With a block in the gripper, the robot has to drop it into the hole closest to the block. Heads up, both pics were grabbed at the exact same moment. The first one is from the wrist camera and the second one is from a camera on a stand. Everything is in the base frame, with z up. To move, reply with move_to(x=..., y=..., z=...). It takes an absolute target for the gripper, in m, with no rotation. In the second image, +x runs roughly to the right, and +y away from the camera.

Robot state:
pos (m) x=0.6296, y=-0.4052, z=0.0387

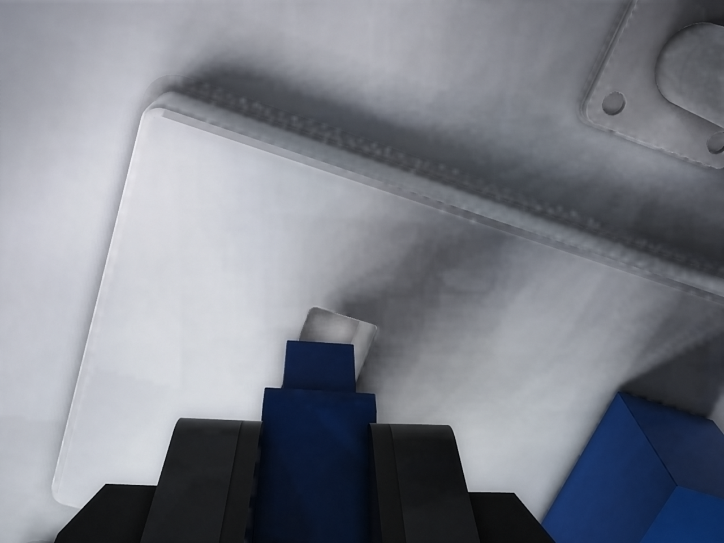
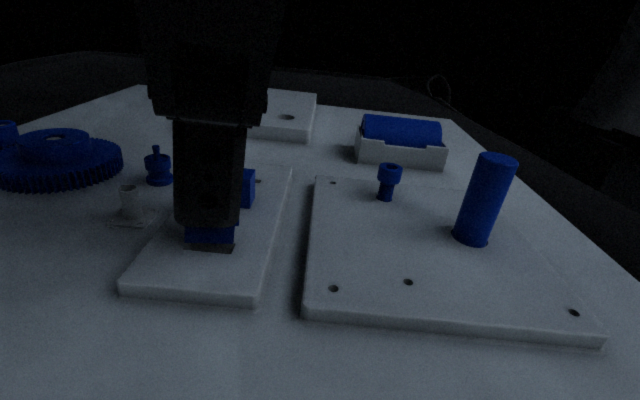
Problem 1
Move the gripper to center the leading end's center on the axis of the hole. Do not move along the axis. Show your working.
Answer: Now at x=0.6296, y=-0.4052, z=0.0387
Move by x=-0.0003, y=0.0000, z=0.0000
x: 0.6296 - 0.0003 = 0.6293
y: -0.4052 + 0.0000 = -0.4052
z: 0.0387 + 0.0000 = 0.0387
So: move_to(x=0.6293, y=-0.4052, z=0.0387)

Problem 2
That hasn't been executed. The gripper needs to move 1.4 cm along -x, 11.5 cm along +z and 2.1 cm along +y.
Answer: move_to(x=0.6156, y=-0.3842, z=0.1537)
